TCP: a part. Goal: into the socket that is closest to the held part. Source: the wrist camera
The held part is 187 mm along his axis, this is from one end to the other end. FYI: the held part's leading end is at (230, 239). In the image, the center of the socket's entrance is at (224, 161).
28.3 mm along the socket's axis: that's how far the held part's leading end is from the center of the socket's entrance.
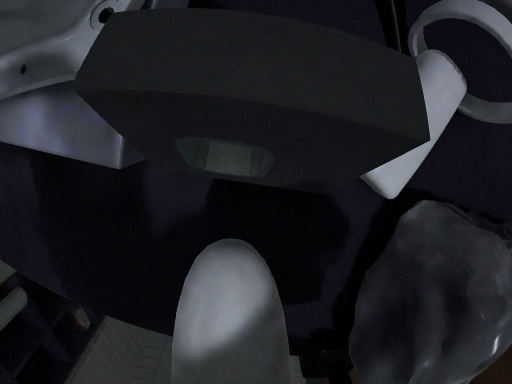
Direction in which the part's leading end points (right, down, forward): [0.01, -0.99, 0.16]
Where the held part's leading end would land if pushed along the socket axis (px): (243, 156)
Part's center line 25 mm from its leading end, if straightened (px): (221, 311)
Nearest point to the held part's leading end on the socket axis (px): (213, 235)
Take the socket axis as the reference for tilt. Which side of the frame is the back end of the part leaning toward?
Right
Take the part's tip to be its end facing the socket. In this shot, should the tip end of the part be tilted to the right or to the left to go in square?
It should be tilted to the right.
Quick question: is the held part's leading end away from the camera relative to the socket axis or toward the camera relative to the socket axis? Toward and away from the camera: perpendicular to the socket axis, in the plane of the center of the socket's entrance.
Toward
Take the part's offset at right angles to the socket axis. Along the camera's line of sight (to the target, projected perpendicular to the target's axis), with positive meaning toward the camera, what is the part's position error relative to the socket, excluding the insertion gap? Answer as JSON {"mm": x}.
{"mm": 8.9}
